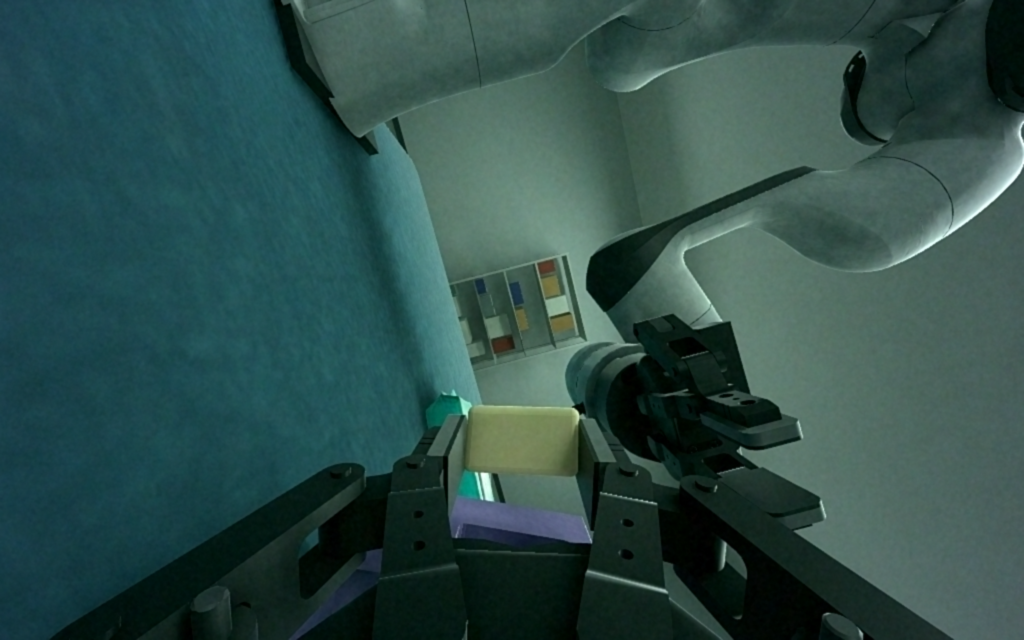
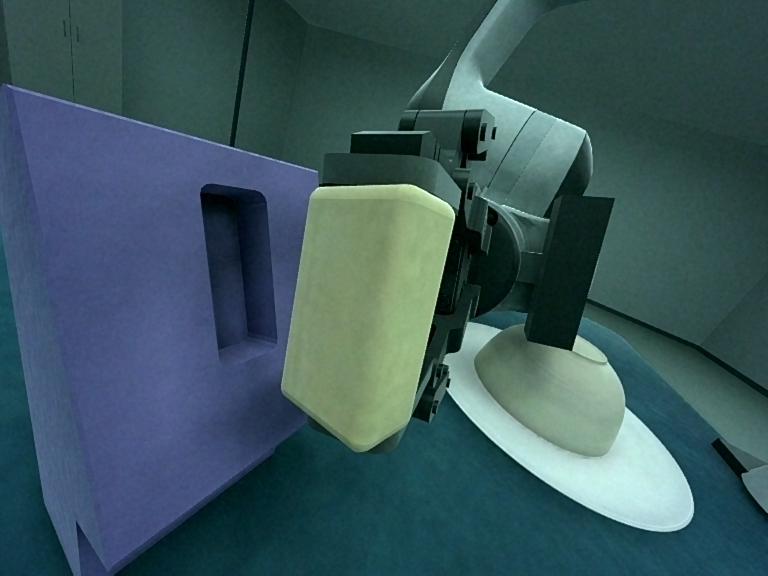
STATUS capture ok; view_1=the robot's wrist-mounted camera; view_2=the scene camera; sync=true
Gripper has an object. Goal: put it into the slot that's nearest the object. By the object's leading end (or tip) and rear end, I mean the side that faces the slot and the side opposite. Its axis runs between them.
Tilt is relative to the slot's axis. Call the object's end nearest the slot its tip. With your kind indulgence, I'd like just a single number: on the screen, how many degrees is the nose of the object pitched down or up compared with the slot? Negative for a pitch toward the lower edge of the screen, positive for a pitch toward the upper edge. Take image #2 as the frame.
+10°

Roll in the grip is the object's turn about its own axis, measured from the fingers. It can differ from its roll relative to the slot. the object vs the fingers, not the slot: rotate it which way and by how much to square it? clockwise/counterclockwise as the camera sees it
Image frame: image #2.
counterclockwise, 6°

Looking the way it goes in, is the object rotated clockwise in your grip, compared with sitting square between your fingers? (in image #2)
Yes

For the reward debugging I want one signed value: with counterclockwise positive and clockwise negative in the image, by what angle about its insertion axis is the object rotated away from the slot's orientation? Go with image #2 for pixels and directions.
-8°

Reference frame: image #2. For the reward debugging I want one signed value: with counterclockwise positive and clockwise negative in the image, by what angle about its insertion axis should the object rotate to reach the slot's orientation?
8°

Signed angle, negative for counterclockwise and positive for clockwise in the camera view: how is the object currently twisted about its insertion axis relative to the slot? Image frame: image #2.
8°

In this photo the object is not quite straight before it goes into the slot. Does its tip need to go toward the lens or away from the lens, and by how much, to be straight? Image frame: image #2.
Toward the lens, 8°

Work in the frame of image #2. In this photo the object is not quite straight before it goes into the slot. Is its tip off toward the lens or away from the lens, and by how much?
Away from the lens, 8°

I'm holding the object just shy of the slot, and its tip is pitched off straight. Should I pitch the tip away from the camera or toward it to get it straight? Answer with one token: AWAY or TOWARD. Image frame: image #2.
TOWARD

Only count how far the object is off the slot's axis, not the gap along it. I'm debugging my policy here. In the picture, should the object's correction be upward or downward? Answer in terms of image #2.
Upward

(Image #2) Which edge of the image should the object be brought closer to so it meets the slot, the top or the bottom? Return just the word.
top
